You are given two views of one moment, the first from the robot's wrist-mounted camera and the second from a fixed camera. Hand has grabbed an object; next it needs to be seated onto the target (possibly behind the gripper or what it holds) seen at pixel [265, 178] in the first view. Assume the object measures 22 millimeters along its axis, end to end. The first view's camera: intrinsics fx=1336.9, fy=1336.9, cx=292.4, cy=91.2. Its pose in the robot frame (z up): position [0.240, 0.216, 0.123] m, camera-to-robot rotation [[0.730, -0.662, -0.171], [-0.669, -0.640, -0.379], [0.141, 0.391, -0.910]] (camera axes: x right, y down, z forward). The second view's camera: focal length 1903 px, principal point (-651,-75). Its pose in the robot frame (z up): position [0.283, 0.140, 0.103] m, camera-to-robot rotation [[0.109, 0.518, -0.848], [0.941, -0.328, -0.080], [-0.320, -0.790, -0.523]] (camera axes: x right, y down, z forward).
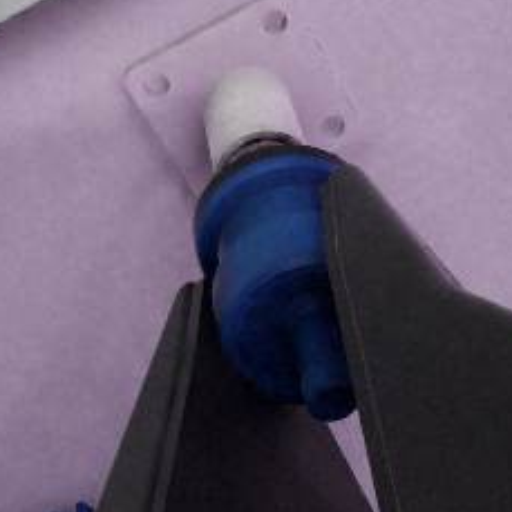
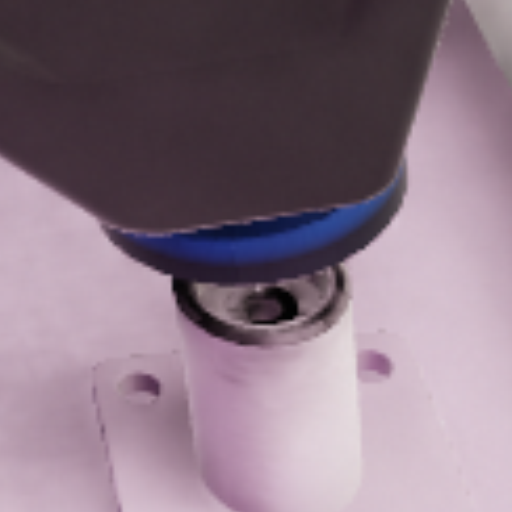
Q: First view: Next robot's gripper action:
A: Swing the object's tail end 5 degrees towards the camera, pivoting on its leading end. Then push it straight on.
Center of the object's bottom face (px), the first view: (281,219)
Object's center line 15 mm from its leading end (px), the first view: (315,336)
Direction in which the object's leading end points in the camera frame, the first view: [-0.16, -0.47, 0.87]
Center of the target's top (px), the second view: (259,277)
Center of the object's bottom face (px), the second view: (244,185)
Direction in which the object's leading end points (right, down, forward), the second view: [0.40, 0.78, 0.48]
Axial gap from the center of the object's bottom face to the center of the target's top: 7.0 mm
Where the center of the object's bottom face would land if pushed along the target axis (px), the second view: (254,282)
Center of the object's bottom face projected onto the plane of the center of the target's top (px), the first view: (270,179)
